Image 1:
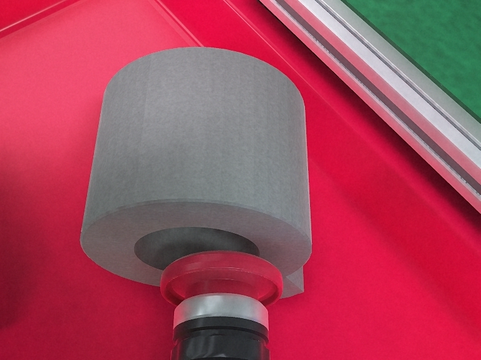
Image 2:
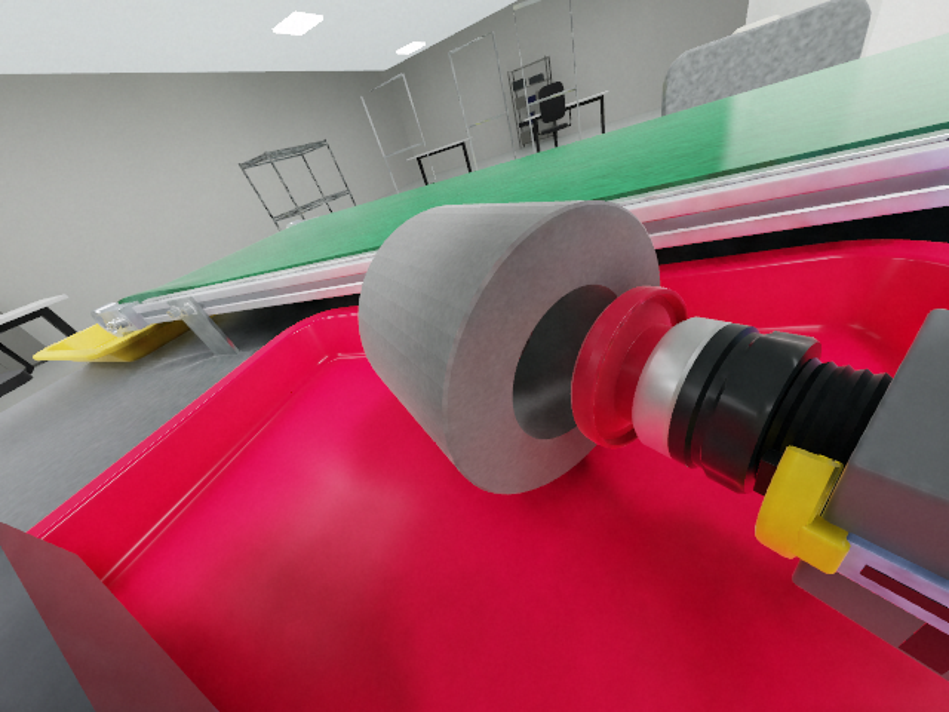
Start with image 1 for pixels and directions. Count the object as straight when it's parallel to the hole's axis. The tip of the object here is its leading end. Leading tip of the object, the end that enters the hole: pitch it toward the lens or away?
Toward the lens
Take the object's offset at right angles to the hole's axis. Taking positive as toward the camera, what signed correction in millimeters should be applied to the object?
+2 mm
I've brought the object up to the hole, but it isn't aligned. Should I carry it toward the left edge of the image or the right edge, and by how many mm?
The left edge, 8 mm
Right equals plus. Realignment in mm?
-8 mm
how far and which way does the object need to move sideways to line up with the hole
8 mm left
